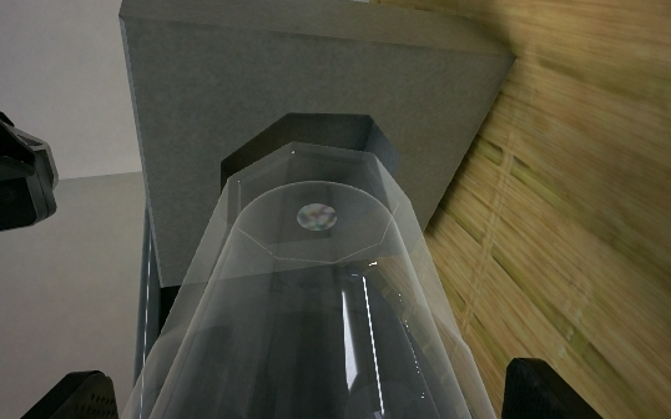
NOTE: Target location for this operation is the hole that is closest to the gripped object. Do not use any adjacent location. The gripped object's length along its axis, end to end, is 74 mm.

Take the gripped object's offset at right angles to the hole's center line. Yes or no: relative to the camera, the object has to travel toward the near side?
No
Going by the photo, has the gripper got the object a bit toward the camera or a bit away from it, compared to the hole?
A bit toward the camera, 10.6 mm.
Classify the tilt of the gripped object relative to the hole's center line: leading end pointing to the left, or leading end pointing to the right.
right
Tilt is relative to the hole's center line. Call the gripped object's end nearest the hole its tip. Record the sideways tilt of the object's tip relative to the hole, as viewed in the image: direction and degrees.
Right, 14°
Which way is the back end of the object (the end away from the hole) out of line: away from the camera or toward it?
Toward it
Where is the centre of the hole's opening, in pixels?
(313, 186)
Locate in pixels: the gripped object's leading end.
(317, 213)
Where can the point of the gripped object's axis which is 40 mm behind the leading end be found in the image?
(314, 369)
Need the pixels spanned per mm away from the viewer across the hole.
2.1
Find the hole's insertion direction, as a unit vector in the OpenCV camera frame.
[-0.31, -0.67, 0.67]
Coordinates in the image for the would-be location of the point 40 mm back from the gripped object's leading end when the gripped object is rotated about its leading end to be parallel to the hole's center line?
(365, 364)
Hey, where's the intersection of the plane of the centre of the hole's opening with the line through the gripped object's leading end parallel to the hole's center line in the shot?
(301, 165)
